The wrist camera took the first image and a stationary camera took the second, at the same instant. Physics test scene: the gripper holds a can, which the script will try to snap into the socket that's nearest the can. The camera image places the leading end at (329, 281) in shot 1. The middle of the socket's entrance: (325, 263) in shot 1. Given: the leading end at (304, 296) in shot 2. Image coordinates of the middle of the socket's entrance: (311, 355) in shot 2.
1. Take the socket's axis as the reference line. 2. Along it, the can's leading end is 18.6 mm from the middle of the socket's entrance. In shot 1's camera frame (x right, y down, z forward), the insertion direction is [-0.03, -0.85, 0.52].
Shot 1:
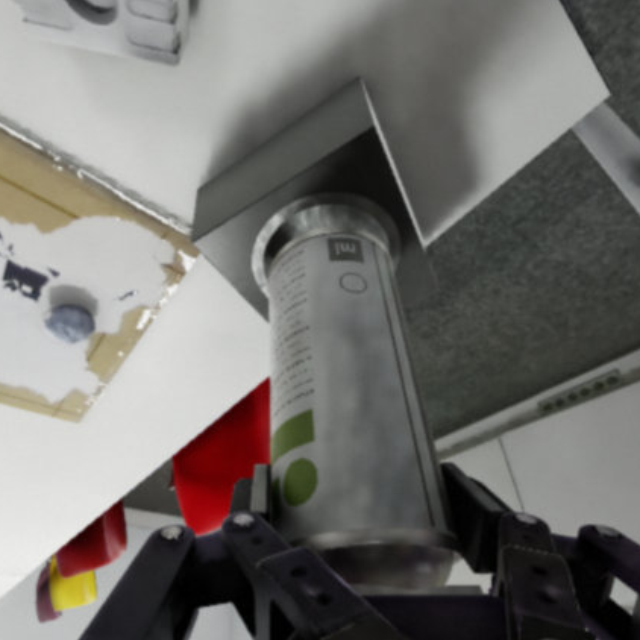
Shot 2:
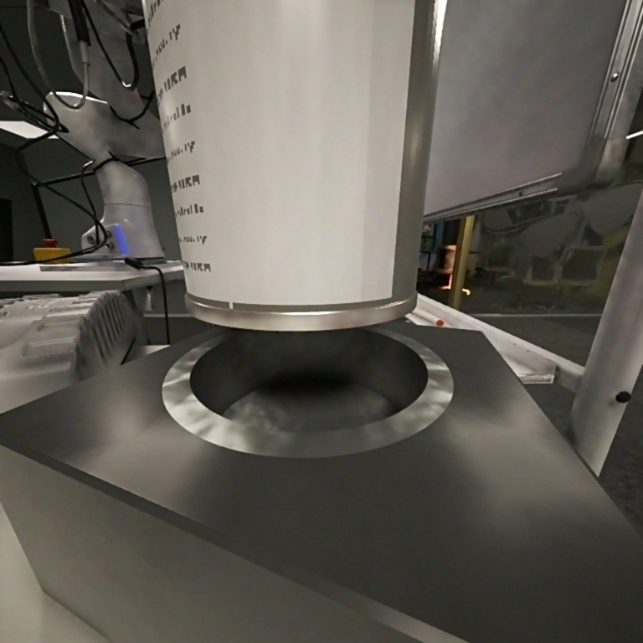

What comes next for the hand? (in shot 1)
Shift the can 3.3 mm away from the camera. Then slide it straight in.
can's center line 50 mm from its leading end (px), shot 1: (338, 356)
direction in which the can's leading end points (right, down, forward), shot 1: [-0.02, -0.85, 0.52]
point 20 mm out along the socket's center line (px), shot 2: (310, 294)
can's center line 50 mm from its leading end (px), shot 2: (300, 102)
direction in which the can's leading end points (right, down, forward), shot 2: [0.00, 0.96, 0.29]
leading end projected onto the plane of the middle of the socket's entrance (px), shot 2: (305, 352)
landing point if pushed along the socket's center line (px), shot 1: (326, 258)
